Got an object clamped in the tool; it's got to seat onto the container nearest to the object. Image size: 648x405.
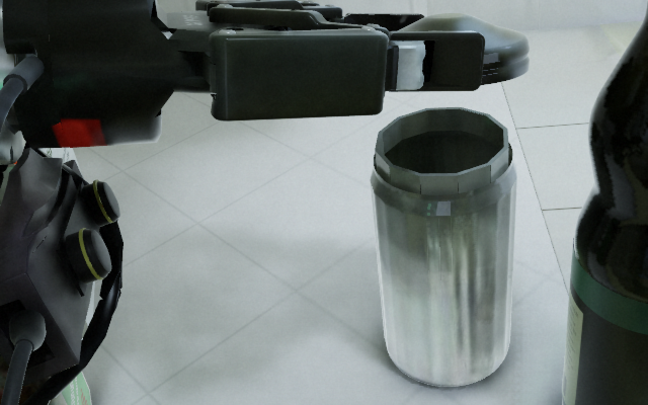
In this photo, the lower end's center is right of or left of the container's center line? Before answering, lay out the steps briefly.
Lower end at (447, 70), container at (441, 138)
Gap along the axis ≈ 35.0 mm
Pushed straight on, it lands at (448, 139)
Its miss has a component of 7.2 px right
Scale that way ≈ 2.22 px/mm
Offset = 7.2 / 2.22 = 3.2 mm
=> Right

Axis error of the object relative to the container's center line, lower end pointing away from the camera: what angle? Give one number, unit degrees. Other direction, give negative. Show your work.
If it were straight, the object would be seen about 63° from end-on
It's seen about 78° from end-on
Its top leans 78 - 63 = 15° farther from the camera, so its lower end points closer to the camera
=> -15

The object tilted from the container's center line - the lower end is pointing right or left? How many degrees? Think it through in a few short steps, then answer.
Lower end at (447, 70)
20 mm back along its center line: (446, 22)
If it were straight, that would be at (446, 26)
The difference has a component of 0.7 px right
At about 2.44 px/mm, that's 0.7 / 2.44 = 0.3 mm
Its top leans asin(0.3 / 20) = 1° that way, so its lower end points left
=> 1 degree left

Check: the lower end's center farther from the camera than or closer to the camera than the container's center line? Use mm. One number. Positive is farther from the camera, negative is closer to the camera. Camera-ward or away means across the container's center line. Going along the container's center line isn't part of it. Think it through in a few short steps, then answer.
Lower end at (447, 70), container at (441, 138)
Gap along the axis ≈ 35.0 mm
Pushed straight on, it lands at (448, 139)
Its miss has a component of 1.5 px closer to the camera
Scale that way ≈ 1.15 px/mm
Offset = 1.5 / 1.15 = 1.3 mm
=> -1.3
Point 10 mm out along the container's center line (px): (440, 119)
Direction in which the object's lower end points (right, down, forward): [0.07, 0.93, 0.36]
